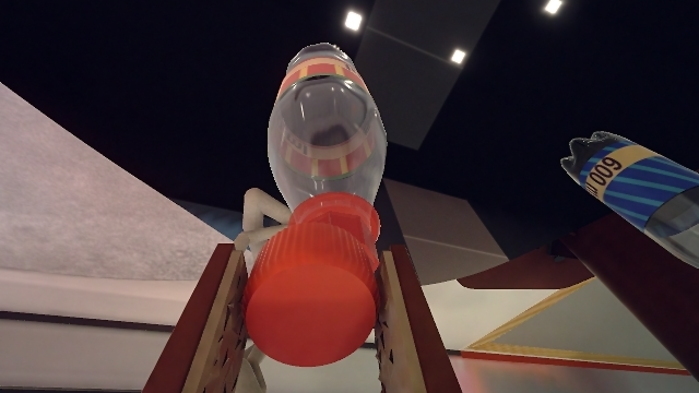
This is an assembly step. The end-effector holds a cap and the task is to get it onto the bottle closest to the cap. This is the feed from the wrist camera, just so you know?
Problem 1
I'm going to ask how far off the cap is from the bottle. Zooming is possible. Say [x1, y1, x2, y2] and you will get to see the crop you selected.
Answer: [190, 110, 460, 380]
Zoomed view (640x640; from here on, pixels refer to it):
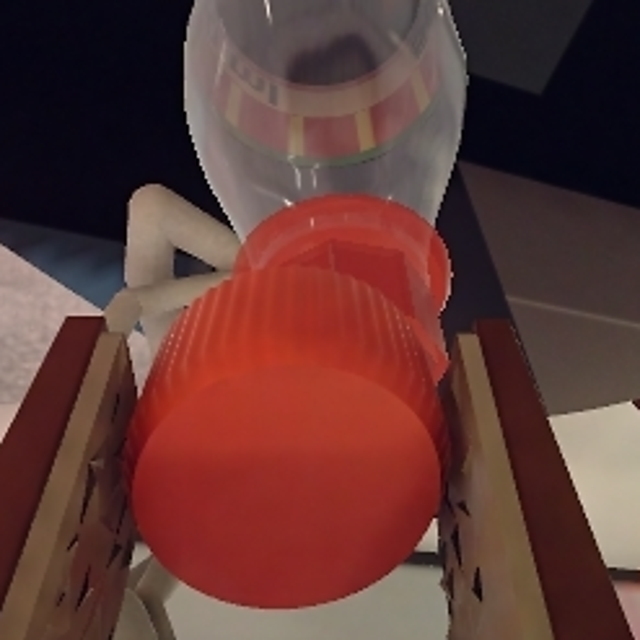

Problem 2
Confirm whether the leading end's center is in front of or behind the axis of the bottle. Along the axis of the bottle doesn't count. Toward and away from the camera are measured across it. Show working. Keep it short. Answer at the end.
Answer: Leading end at (292, 389), bottle at (350, 376)
Gap along the axis ≈ 6.6 mm
Pushed straight on, it lands at (292, 343)
Its miss has a component of 36.4 px toward the viewer
Scale that way ≈ 5.44 px/mm
Offset = 36.4 / 5.44 = 6.7 mm
So: in front

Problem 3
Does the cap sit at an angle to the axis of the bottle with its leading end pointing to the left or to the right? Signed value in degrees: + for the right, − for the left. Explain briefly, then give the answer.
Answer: Leading end at (292, 389)
10 mm back along its center line: (291, 450)
If it were straight, that would be at (292, 471)
The difference has a component of 1.0 px to the right
At about 10.3 px/mm, that's 1.0 / 10.3 = 0.1 mm
Its tail end leans asin(0.1 / 10) = 1° that way, so its leading end points to the left
So: -1

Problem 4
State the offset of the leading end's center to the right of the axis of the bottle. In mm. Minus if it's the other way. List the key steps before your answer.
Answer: Leading end at (292, 389), bottle at (350, 376)
Gap along the axis ≈ 6.6 mm
Pushed straight on, it lands at (292, 343)
Its miss has a component of 56.3 px to the left
Scale that way ≈ 8.21 px/mm
Offset = 56.3 / 8.21 = 6.9 mm
So: -6.9

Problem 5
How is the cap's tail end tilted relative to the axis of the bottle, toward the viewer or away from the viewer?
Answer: toward
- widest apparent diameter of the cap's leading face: 276 px
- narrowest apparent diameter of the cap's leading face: 232 px
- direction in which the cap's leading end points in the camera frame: [-0.11, -0.33, 0.94]
